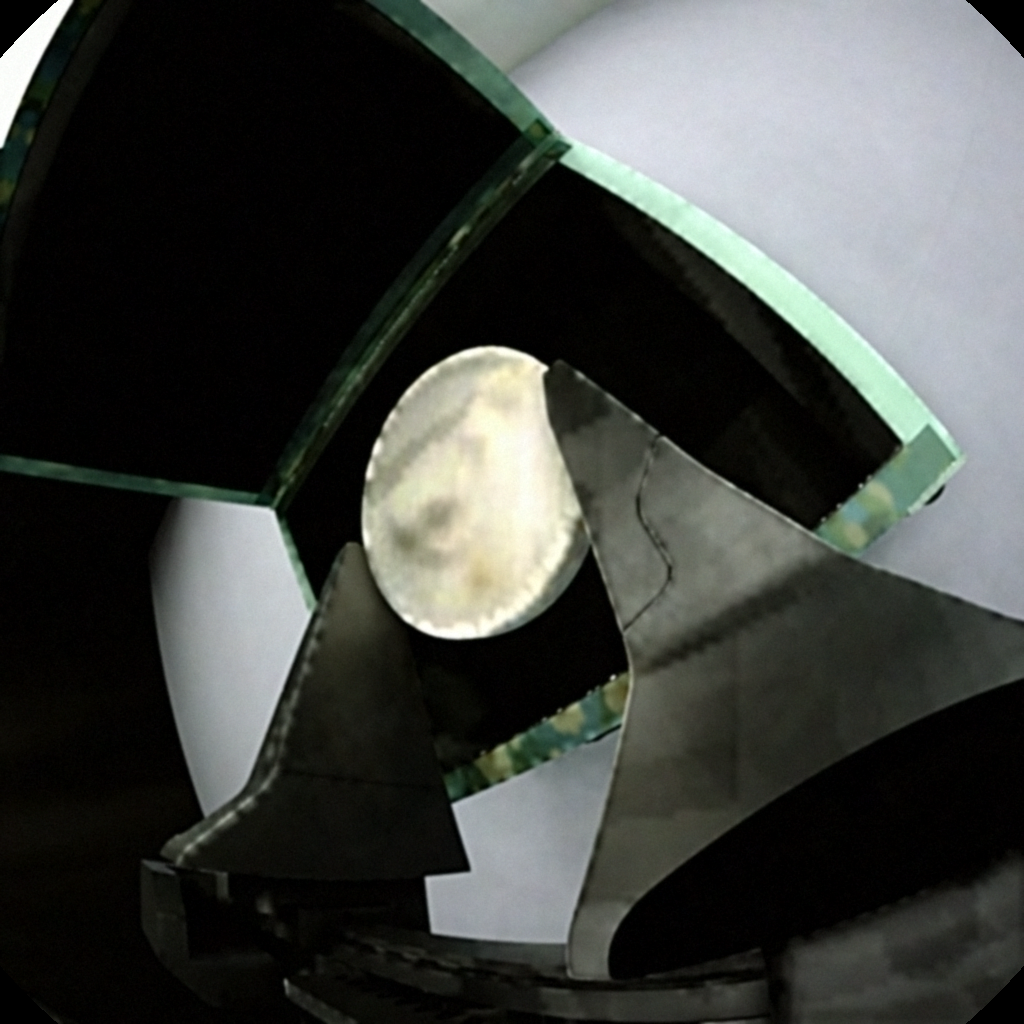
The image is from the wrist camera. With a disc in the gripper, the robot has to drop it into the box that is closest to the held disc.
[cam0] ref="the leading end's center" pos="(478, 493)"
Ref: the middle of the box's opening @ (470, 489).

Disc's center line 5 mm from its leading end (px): (461, 489)
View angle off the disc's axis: 43°
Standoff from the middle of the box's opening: 8.4 mm
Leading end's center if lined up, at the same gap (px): (446, 485)
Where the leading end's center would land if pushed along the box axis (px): (502, 497)
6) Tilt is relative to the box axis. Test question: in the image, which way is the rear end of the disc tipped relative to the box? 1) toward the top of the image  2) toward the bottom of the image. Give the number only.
1
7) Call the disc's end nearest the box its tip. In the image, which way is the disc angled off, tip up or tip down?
Tip down
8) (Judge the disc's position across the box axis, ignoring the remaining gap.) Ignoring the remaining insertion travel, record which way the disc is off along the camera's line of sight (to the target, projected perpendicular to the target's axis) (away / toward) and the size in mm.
Toward, 9.2 mm
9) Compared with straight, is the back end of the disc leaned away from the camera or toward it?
Away from the camera
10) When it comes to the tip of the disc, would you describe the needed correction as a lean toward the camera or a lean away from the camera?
Away
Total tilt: 6°
